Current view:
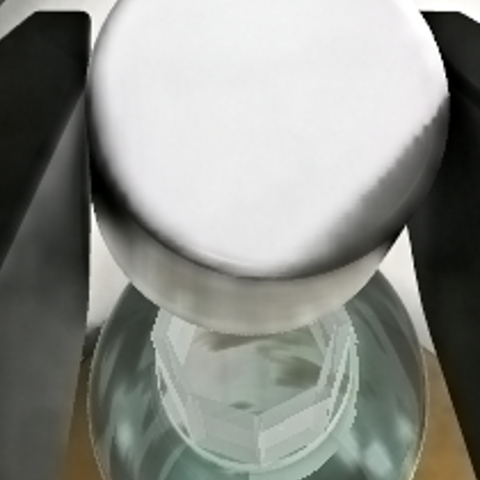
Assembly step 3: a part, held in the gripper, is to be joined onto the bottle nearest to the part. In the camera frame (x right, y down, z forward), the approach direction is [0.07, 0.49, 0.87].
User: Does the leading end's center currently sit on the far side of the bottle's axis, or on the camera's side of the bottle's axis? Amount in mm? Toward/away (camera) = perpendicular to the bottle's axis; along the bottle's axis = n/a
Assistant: Far side, 4 mm

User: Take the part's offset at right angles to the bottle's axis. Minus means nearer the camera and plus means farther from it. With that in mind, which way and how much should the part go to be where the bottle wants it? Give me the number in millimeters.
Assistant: -4 mm

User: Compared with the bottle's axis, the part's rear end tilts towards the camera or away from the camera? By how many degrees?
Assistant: Towards, 6°

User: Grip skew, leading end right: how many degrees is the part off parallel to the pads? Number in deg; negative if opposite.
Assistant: 1

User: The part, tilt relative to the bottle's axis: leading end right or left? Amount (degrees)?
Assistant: Left, 5°

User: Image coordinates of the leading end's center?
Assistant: [246, 176]

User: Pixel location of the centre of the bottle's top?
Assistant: [251, 328]

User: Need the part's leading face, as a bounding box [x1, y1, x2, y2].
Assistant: [90, 29, 401, 336]

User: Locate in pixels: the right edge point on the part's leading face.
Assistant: [401, 170]

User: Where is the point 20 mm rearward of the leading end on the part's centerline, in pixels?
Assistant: [267, 96]

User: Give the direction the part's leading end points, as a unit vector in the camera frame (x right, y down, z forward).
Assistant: [-0.02, 0.40, 0.92]

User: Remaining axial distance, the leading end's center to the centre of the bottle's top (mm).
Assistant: Unclear from nearly end-on: probably 20 to 35 mm. A side view would help.

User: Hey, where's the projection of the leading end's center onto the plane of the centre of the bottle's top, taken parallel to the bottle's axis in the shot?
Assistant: [252, 288]

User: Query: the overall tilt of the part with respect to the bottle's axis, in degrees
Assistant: 7°
